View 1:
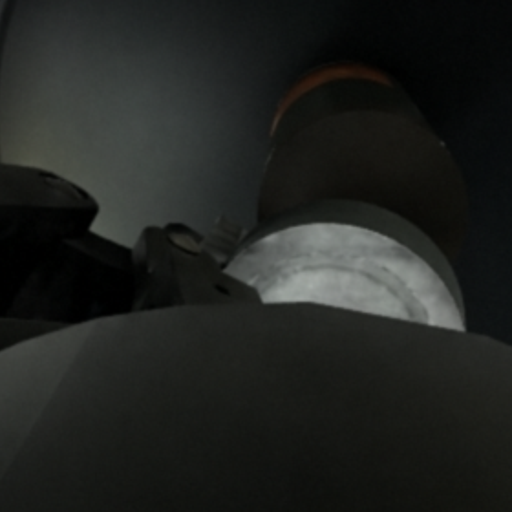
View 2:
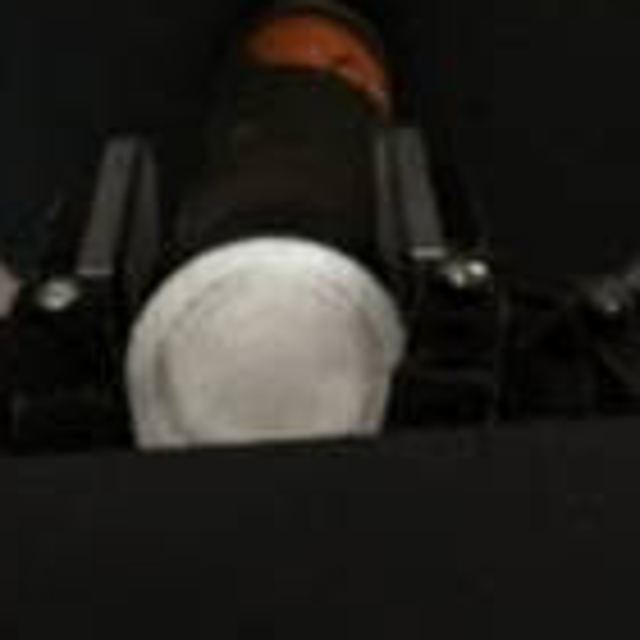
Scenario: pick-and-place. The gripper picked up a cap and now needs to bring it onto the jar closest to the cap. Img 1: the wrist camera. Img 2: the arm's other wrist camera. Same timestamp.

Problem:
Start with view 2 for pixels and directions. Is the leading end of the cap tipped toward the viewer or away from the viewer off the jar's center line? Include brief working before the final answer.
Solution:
If it were straight, the cap would be seen about 35° from end-on
It's seen about 30° from end-on
Its back end leans 35 - 30 = 5° toward the viewer, so its leading end points away from the viewer
So: Away
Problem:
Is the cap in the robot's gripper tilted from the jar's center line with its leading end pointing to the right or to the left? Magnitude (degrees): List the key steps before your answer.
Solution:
Leading end at [269, 325]
10 mm back along its center line: [269, 361]
If it were straight, that would be at [264, 366]
The difference has a component of 4.5 px to the right
At about 6.92 px/mm, that's 4.5 / 6.92 = 0.7 mm
Its back end leans asin(0.7 / 10) = 4° that way, so its leading end points to the left
So: 4° left
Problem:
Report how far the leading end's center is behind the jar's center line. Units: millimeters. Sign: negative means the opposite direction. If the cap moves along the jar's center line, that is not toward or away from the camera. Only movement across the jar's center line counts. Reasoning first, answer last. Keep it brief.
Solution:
View 2: leading end at [269, 325], jar at [282, 270]
View 1: leading end at [336, 319], jar at [362, 215]
Let g be the gap along the axis, d the offset away from view 2's camera, and s the offset to the right in view 2
s ≈ -1.0 mm
In view 2 it looks 8.3 mm out along the axis: 0.54 g + 0.84 d = 8.3
In view 1 it looks 15.9 mm out along the axis: 0.27 g - 0.65 d - 0.71 s = 15.9
Solving: g = 31.4 mm, d = -10.3 mm
So: -10.3
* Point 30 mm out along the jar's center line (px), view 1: [371, 264]
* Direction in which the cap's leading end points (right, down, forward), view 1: [0.15, -0.28, 0.95]
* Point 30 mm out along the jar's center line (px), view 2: [270, 376]
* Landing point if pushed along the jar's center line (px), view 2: [282, 219]
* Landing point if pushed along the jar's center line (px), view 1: [333, 259]
